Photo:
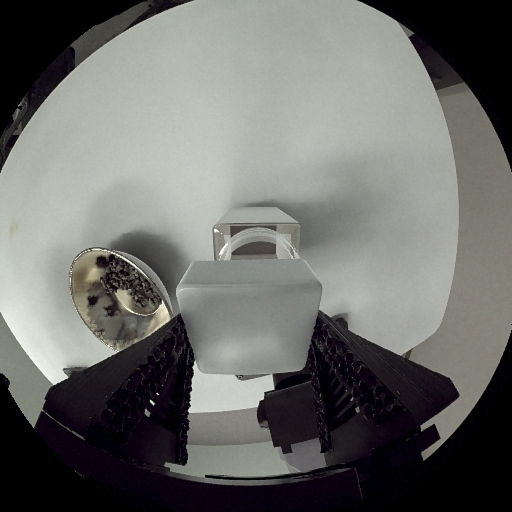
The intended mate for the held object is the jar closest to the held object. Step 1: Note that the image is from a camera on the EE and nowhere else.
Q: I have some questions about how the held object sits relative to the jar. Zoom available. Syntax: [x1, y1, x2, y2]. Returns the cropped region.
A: [190, 210, 380, 400]
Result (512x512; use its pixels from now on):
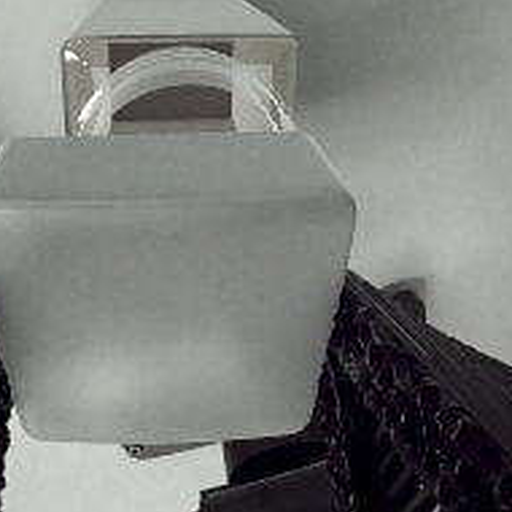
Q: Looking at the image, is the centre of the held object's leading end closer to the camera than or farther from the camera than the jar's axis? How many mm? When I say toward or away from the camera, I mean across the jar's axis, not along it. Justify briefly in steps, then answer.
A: Leading end at (160, 266), jar at (188, 187)
Gap along the axis ≈ 12.2 mm
Pushed straight on, it lands at (160, 235)
Its miss has a component of 45.6 px farther from the camera
Scale that way ≈ 3.93 px/mm
Offset = 45.6 / 3.93 = 11.6 mm
So: 11.6 mm farther
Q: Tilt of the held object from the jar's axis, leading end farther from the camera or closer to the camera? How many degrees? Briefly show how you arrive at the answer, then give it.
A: If it were straight, the held object would be seen about 36° from end-on
It's seen about 37° from end-on
Its tail end leans 37 - 36 = 1° farther from the camera, so its leading end points closer to the camera
So: 1° closer
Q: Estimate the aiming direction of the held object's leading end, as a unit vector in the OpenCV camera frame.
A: [-0.05, -0.37, 0.93]
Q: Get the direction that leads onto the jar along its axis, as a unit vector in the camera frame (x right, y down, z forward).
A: [-0.04, -0.34, 0.94]
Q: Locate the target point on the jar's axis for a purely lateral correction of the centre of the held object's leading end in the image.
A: (192, 215)
